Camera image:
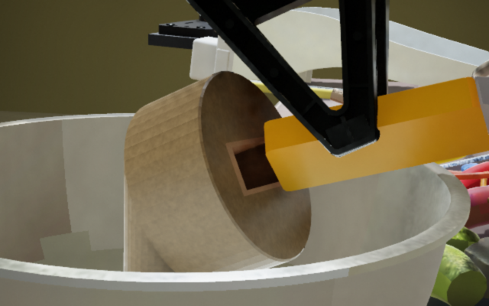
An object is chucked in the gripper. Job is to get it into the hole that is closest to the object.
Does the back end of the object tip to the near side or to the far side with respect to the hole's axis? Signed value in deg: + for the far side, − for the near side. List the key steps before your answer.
If it were straight, the object would be seen about 64° from end-on
It's seen about 76° from end-on
Its back end leans 76 - 64 = 12° to the far side, so its leading end points to the near side
So: +12

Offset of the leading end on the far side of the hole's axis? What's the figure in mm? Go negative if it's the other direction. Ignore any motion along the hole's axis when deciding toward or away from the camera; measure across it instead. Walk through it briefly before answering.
Leading end at (272, 159), hole at (259, 164)
Gap along the axis ≈ 3.0 mm
Pushed straight in, it lands at (264, 162)
Its miss has a component of 5.0 px to the far side
Scale that way ≈ 1.48 px/mm
Offset = 5.0 / 1.48 = 3.4 mm
So: +3.4

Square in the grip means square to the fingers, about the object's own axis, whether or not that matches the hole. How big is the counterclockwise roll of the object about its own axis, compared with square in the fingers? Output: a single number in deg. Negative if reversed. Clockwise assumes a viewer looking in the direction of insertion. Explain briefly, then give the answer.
Across its leading end, its midline runs from (271, 144) to (273, 174)
Square in the fingers, that would run from (269, 141) to (275, 176)
So it's rolled about 26° clockwise
So: -26

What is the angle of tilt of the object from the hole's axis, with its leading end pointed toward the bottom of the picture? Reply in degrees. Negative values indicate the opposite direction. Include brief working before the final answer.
Leading end at (272, 159)
50 mm back along its center line: (436, 120)
If it were straight, that would be at (422, 99)
The difference has a component of 25.1 px toward the bottom of the picture
At about 3.53 px/mm, that's 25.1 / 3.53 = 7.1 mm
Its back end leans asin(7.1 / 50) = 8° that way, so its leading end points toward the top of the picture
So: -8

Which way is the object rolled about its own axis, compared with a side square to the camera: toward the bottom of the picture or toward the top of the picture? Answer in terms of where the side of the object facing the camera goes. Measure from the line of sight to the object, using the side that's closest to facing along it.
Up

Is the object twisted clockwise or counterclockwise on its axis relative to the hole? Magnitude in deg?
Clockwise, 34 degrees

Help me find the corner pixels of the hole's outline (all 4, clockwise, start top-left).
(231, 147), (271, 139), (285, 179), (246, 190)
